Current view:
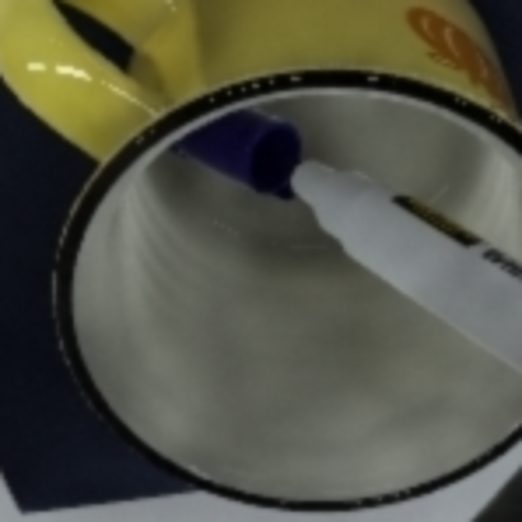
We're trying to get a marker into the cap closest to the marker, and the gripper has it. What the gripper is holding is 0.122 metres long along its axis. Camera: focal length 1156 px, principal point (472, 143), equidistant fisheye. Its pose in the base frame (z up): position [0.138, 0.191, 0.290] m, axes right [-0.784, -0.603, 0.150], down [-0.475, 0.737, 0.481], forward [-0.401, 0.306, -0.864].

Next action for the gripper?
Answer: Tilt the marker's tail end 6° toward the top of the picture and 6° to the far side, pivoting on its leading end. Move the marker 4.7 mm to the far side. Then push it straight in.

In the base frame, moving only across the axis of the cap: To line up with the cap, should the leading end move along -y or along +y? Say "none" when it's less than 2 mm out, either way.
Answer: none

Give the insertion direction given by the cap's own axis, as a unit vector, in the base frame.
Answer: [0.52, 0.43, -0.74]

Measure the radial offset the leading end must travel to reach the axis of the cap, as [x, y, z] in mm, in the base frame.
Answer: [-4.0, 0.7, -2.4]

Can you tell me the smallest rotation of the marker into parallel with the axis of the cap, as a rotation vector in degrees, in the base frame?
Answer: [6, -6, 1]

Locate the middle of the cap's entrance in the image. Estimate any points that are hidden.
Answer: (274, 158)

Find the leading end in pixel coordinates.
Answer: (284, 163)

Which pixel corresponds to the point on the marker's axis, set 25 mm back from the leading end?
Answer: (361, 213)

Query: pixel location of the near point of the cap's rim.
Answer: (253, 149)

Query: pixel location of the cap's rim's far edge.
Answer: (294, 167)

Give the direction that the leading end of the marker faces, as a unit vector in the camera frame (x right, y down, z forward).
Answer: [-0.67, -0.36, 0.65]

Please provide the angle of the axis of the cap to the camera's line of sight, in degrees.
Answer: 47

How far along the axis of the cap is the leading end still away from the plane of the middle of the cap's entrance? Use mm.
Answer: 7.4 mm

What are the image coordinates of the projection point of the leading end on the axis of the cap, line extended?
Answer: (299, 169)
